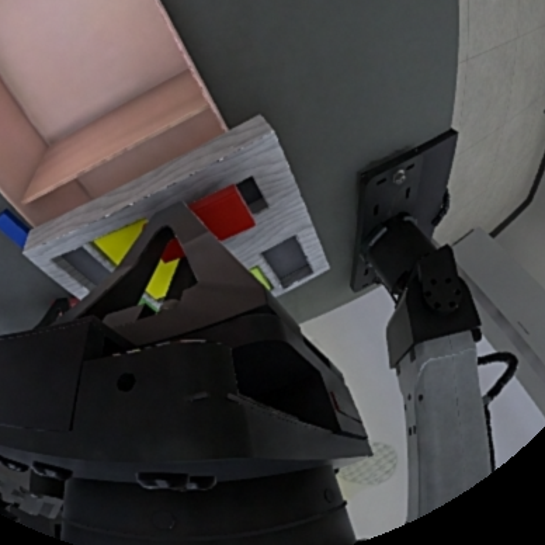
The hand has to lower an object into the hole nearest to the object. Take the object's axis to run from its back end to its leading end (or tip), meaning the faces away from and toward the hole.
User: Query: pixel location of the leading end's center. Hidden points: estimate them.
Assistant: (197, 221)

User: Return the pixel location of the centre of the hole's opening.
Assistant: (215, 216)

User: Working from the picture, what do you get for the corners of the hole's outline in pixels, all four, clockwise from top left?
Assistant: (157, 222), (253, 175), (270, 207), (182, 250)

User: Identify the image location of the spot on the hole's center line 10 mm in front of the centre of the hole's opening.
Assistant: (220, 231)

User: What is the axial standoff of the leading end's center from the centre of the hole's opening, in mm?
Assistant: 5 mm

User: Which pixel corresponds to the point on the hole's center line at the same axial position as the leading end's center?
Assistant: (218, 224)

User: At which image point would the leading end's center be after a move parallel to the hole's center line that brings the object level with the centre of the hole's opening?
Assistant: (195, 213)

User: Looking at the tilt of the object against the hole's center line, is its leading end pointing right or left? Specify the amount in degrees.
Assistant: Right, 6.1°

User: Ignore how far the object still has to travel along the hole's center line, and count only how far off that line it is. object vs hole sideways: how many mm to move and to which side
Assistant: 8 mm, right

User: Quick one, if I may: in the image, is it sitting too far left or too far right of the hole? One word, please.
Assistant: left

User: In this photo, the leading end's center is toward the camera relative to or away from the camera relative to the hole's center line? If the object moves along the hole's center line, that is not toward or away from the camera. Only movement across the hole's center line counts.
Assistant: Toward

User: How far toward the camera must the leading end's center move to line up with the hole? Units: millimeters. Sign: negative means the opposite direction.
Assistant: -5

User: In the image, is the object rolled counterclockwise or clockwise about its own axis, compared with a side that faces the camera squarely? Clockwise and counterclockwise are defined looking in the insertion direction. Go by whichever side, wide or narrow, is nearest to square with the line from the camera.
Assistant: Counterclockwise

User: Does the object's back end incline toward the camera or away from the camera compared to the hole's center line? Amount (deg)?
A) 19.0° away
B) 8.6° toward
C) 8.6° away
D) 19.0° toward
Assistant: B
